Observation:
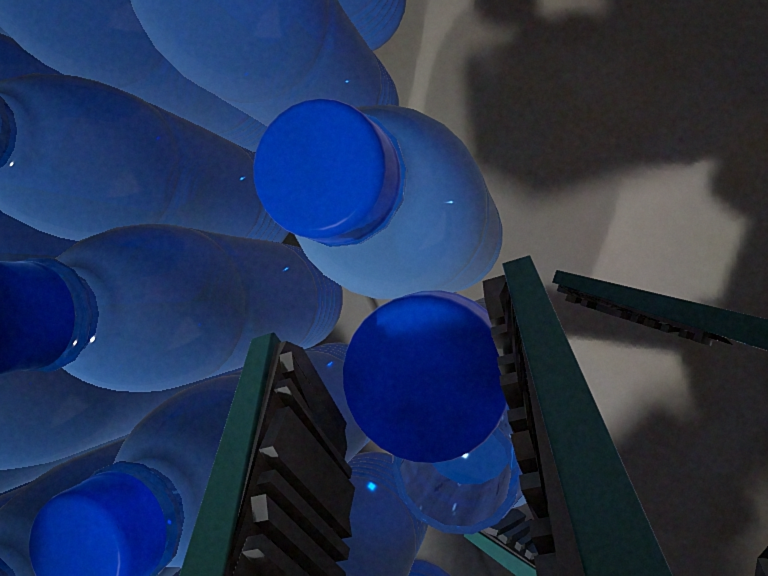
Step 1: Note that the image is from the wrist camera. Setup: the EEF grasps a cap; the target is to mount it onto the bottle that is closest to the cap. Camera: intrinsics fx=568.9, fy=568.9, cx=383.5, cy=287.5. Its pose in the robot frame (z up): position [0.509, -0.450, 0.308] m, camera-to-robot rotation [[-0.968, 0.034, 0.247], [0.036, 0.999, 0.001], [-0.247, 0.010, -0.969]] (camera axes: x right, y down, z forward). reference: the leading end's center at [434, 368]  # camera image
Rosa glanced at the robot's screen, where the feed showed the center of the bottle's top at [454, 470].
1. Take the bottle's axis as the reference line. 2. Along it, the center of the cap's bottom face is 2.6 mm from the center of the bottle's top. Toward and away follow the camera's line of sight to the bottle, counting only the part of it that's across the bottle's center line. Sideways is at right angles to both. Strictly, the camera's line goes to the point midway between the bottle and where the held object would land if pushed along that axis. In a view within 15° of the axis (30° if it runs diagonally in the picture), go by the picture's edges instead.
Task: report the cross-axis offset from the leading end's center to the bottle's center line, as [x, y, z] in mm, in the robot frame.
[-2.7, 19.9, 0.0]

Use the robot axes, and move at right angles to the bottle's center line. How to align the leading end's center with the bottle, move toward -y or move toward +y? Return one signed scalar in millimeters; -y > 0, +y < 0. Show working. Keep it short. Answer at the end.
Move to the right ≈ 13.0 mm, along [-0.84, 0.54, 0.00]
Move away from the viewer ≈ 15.3 mm, along [0.54, 0.84, 0.00]
y: 13.0 × 0.54 + 15.3 × 0.84 = 19.9 mm
Answer: -19.9

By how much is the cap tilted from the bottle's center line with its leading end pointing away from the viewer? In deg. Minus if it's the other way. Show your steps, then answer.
If it were straight, the cap would be seen about 13° from end-on
It's seen about 13° from end-on
Its back end leans 13 - 13 = 0°
Answer: 0

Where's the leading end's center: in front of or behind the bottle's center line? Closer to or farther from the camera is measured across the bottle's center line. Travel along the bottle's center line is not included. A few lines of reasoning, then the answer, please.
Leading end at [434, 368], bottle at [454, 470]
Gap along the axis ≈ 2.6 mm
Pushed straight on, it lands at [436, 366]
Its miss has a component of 78.1 px toward the viewer
Scale that way ≈ 5.09 px/mm
Offset = 78.1 / 5.09 = 15.3 mm
Answer: In front

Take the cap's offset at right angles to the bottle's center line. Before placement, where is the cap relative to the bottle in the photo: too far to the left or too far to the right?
It's too far to the left.

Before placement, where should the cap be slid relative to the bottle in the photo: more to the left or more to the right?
It should be slid more to the right.

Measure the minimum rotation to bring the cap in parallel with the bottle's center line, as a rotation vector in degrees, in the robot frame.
[0, 0, 0]

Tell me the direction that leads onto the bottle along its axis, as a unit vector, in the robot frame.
[0.00, 0.00, -1.00]

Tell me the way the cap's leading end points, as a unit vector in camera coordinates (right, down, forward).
[0.25, -0.01, 0.97]

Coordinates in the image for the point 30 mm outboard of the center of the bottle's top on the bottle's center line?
[427, 540]
